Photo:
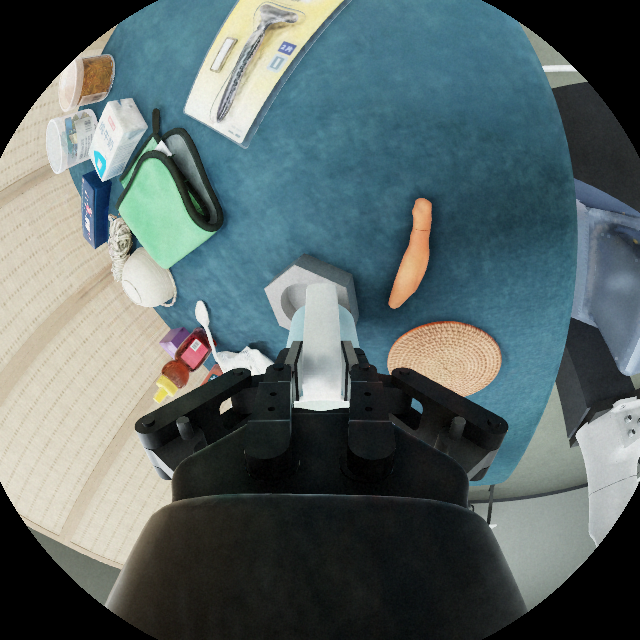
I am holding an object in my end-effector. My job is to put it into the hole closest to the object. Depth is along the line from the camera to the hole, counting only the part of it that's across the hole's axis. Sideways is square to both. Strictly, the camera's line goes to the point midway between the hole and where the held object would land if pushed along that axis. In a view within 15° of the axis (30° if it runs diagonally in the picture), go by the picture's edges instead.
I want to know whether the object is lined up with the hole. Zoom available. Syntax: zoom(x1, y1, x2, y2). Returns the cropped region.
zoom(220, 250, 410, 440)
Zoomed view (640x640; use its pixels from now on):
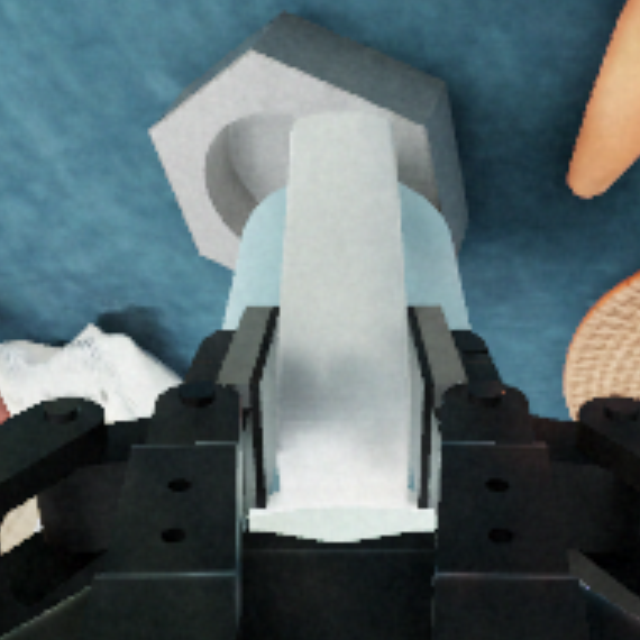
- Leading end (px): [346, 245]
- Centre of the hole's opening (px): [297, 200]
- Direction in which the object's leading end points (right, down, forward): [0.01, -0.73, 0.68]
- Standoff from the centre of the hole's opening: 0.0154 m
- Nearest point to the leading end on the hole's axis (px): [279, 230]
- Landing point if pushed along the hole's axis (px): [361, 213]
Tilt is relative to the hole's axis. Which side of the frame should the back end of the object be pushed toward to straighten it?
Left
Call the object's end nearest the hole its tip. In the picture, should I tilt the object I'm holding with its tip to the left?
No
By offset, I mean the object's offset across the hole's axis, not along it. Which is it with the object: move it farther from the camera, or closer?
Move it farther from the camera, 8.3 mm.
